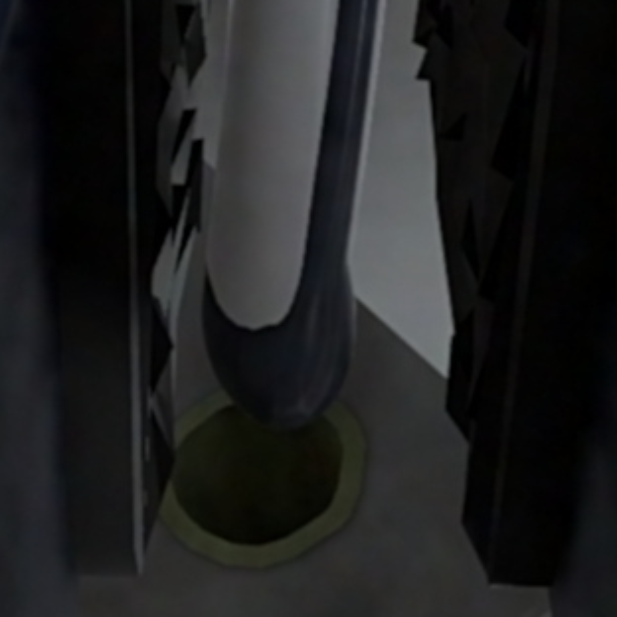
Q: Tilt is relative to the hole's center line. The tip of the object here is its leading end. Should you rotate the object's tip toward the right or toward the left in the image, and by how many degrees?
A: Toward the right, 11°
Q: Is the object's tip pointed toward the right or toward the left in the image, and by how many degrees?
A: Toward the left, 11°
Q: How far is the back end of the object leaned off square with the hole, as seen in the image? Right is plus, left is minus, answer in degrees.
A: 11°
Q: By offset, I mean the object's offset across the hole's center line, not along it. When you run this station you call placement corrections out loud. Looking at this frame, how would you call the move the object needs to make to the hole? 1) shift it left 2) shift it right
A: 1
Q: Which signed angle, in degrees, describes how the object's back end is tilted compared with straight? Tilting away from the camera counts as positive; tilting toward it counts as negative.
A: -7°
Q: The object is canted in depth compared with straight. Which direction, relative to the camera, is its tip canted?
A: Away from the camera
